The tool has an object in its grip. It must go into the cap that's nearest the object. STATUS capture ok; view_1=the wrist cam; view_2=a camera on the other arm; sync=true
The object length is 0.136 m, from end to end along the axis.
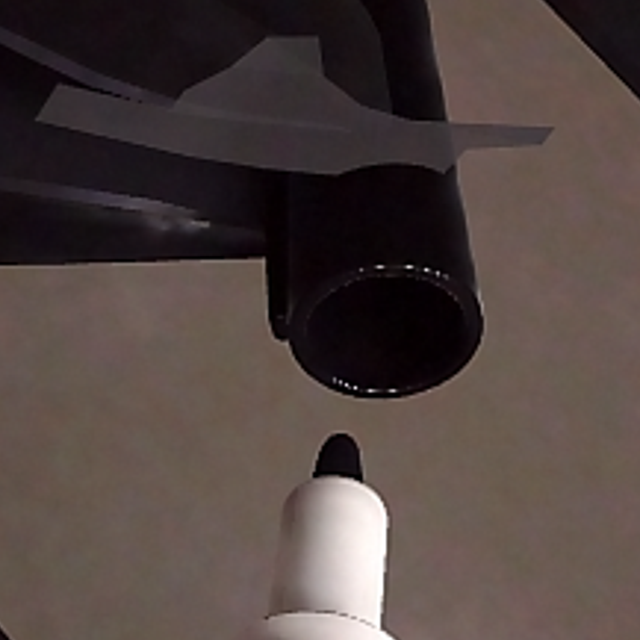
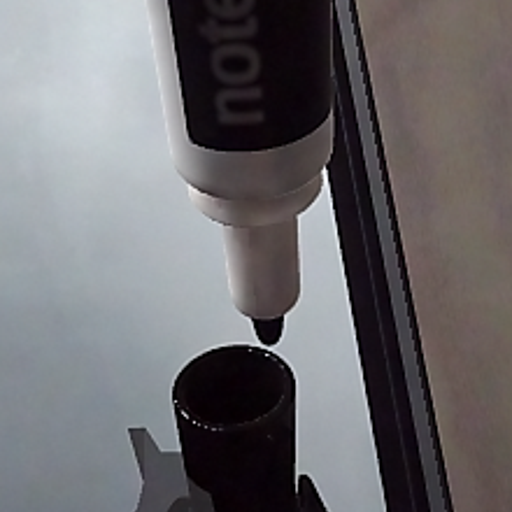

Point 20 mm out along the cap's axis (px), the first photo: [405, 552]
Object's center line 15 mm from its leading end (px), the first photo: [326, 590]
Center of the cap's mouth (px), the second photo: [234, 384]

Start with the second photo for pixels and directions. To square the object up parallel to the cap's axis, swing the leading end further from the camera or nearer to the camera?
Nearer
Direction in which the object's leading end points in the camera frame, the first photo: [0.07, -0.71, 0.70]

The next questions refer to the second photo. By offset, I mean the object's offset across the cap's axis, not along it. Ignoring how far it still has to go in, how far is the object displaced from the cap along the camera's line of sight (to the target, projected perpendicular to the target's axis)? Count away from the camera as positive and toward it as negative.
-2 mm
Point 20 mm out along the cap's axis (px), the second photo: [223, 239]

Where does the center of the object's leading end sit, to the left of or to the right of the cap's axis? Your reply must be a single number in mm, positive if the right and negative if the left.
+4

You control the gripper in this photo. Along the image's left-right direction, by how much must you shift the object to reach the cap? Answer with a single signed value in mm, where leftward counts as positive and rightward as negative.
+4 mm
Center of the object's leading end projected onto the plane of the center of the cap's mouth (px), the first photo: [337, 364]
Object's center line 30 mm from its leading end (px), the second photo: [250, 119]
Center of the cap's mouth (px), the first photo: [386, 335]
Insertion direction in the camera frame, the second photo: [0.02, 0.89, 0.45]
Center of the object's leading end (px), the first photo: [342, 438]
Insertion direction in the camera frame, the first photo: [-0.05, -0.79, 0.61]
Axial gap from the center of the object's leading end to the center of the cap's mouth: 7 mm

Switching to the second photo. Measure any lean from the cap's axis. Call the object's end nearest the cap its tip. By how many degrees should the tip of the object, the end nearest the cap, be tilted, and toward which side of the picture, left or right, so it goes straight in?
2° to the left
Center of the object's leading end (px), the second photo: [270, 342]
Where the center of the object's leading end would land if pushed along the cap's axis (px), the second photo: [272, 391]

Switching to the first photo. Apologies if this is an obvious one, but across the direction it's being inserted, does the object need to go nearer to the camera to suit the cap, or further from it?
nearer

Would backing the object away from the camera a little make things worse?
Yes

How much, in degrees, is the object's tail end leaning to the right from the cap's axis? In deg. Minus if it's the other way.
-7

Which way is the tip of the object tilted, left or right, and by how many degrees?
Right, 7 degrees
